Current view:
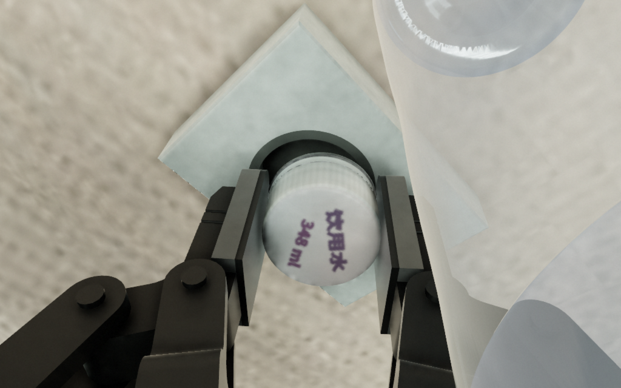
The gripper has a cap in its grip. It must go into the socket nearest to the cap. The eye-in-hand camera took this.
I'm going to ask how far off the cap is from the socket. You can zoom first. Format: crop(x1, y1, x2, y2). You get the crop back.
crop(240, 70, 460, 290)
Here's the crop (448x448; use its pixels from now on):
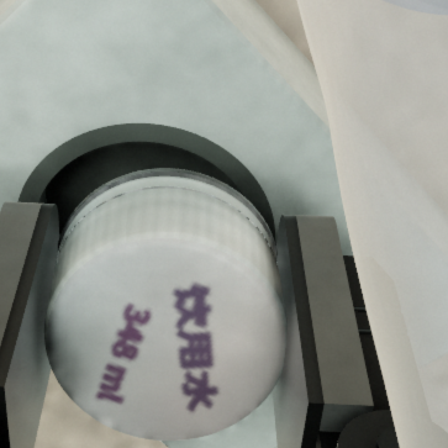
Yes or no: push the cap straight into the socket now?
No. Tilt the cap's tail end 9° further from the camera, pivoting on its leading end. Shift the cap 3.7 mm to the left and 1.7 mm further from the camera. Then push it straight in.
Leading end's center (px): [166, 271]
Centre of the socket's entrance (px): [144, 239]
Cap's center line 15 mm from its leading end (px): [162, 327]
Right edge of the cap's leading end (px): [277, 284]
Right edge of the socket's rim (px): [254, 251]
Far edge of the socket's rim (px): [135, 323]
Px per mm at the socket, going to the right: 6.7
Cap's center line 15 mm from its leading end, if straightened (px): [159, 342]
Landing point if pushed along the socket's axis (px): [170, 232]
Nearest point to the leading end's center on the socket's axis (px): [138, 278]
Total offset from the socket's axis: 4.1 mm
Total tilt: 9°
